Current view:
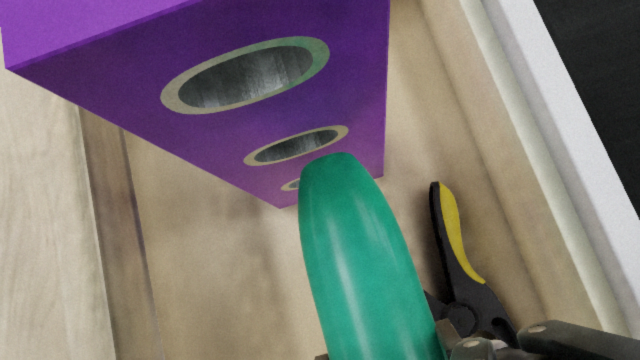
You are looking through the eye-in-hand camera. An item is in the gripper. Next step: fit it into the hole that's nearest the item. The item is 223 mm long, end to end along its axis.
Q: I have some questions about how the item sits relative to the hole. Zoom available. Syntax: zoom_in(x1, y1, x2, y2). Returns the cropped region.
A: zoom_in(160, 20, 500, 360)
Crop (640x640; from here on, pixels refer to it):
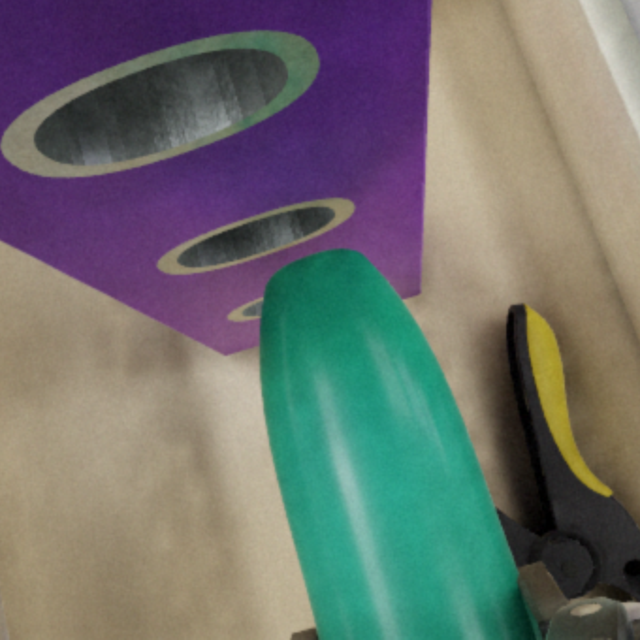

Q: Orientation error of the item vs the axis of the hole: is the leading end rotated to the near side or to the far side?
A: far side

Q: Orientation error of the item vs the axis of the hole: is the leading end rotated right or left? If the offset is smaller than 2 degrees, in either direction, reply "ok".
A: ok

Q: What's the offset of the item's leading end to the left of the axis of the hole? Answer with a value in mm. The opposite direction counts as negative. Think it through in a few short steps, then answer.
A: Leading end at [311, 262], hole at [256, 238]
Gap along the axis ≈ 10.4 mm
Pushed straight in, it lands at [301, 227]
Its miss has a component of 46.1 px right
Scale that way ≈ 3.75 px/mm
Offset = 46.1 / 3.75 = 12.3 mm
So: -12.3

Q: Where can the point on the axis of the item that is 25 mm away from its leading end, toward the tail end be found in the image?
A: [337, 347]

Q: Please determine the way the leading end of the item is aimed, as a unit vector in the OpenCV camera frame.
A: [-0.25, -0.87, 0.42]

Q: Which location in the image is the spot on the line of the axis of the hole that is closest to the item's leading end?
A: [266, 274]
